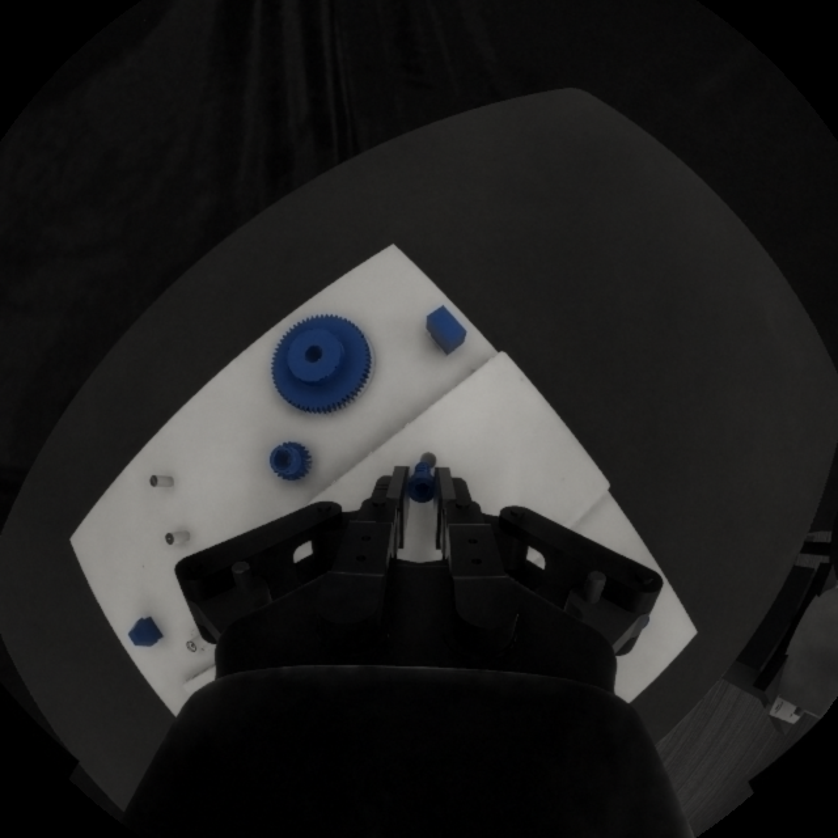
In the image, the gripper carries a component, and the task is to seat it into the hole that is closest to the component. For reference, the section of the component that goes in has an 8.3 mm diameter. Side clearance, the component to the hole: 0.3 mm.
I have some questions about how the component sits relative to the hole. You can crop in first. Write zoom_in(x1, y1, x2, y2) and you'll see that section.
zoom_in(350, 380, 490, 520)
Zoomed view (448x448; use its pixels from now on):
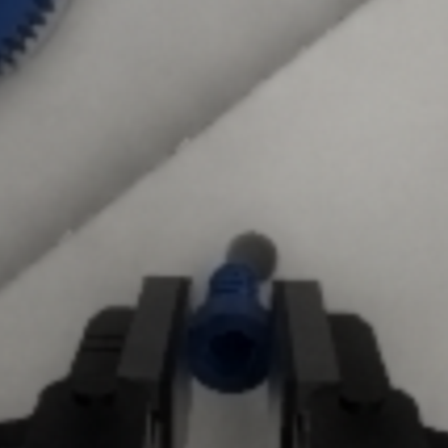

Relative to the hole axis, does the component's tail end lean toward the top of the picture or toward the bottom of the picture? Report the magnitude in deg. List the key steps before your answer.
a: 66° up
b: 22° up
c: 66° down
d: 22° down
Leading end at [233, 285]
20 mm back along its center line: [230, 332]
If it were straight, that would be at [234, 280]
The difference has a component of 51.3 px toward the bottom of the picture
At about 6.75 px/mm, that's 51.3 / 6.75 = 7.6 mm
Its tail end leans asin(7.6 / 20) = 22° that way, so its leading end points toward the top of the picture
Answer: d

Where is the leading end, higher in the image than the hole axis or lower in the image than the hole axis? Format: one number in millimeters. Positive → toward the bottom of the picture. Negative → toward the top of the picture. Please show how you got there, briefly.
Leading end at [233, 285], hole at [251, 258]
Gap along the axis ≈ 4.1 mm
Pushed straight in, it lands at [232, 286]
Its miss has a component of 27.3 px toward the bottom of the picture
Scale that way ≈ 5.89 px/mm
Offset = 27.3 / 5.89 = 4.6 mm
Answer: 4.6
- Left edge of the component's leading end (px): [207, 285]
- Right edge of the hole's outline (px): [277, 258]
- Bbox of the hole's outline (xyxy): [224, 232, 277, 285]
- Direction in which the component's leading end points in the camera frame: [0.03, -0.21, 0.98]
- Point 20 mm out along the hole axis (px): [254, 251]
